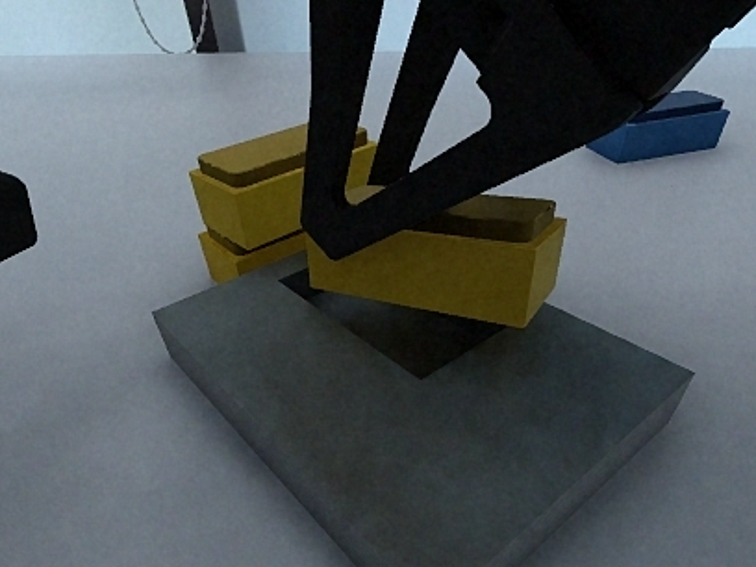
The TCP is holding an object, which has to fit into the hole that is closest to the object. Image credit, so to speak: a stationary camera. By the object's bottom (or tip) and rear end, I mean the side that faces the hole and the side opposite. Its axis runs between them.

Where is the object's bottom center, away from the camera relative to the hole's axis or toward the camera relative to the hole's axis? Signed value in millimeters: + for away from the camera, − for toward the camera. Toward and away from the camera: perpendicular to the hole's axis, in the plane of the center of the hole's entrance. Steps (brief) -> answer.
Bottom at [430, 287], hole at [386, 299]
Gap along the axis ≈ 6.6 mm
Pushed straight in, it lands at [429, 307]
Its miss has a component of 7.8 px toward the camera
Scale that way ≈ 1.81 px/mm
Offset = 7.8 / 1.81 = 4.3 mm
So: -4.3
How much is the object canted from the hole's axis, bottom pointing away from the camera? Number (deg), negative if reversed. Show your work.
Bottom at [430, 287]
10 mm back along its center line: [431, 253]
If it were straight, that would be at [431, 255]
The difference has a component of 3.3 px away from the camera
At about 1.73 px/mm, that's 3.3 / 1.73 = 1.9 mm
Its rear end leans asin(1.9 / 10) = 11° that way, so its bottom points toward the camera
So: -11
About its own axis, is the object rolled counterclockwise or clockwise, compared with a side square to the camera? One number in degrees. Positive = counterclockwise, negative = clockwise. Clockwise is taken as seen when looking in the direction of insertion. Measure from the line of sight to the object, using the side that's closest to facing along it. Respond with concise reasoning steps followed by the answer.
Across its bottom, its midline runs from [339, 272] to [540, 306]
Square to the camera, that would run from [323, 285] to [542, 289]
So it's rolled about 24° clockwise
So: -24
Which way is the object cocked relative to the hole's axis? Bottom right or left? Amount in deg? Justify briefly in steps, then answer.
Bottom at [430, 287]
10 mm back along its center line: [431, 253]
If it were straight, that would be at [431, 255]
The difference has a component of 0.6 px right
At about 3.61 px/mm, that's 0.6 / 3.61 = 0.2 mm
Its rear end leans asin(0.2 / 10) = 1° that way, so its bottom points left
So: Left, 1°
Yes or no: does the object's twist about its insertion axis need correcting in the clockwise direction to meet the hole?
Yes
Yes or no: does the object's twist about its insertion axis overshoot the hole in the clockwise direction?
No
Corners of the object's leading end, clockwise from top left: [309, 287], [364, 258], [555, 287], [523, 329]
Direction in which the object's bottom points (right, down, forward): [0.02, 0.84, 0.55]
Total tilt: 11°
